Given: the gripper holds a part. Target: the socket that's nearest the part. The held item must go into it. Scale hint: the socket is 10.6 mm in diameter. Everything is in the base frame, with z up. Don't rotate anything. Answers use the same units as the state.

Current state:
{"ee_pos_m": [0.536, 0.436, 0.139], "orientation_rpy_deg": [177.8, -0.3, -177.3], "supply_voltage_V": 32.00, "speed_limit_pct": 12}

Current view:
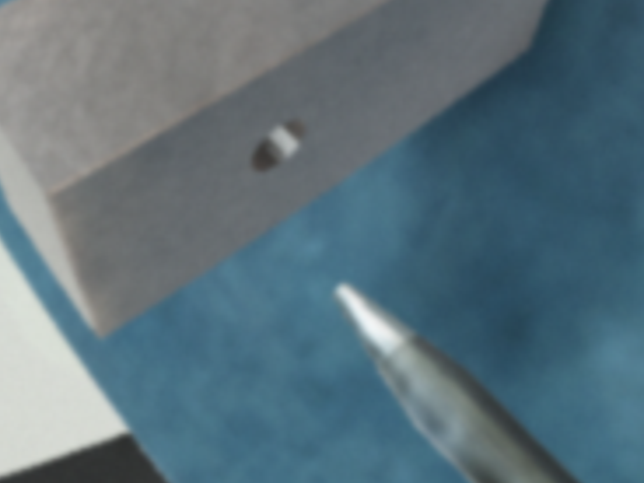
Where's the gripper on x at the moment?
0.536 m
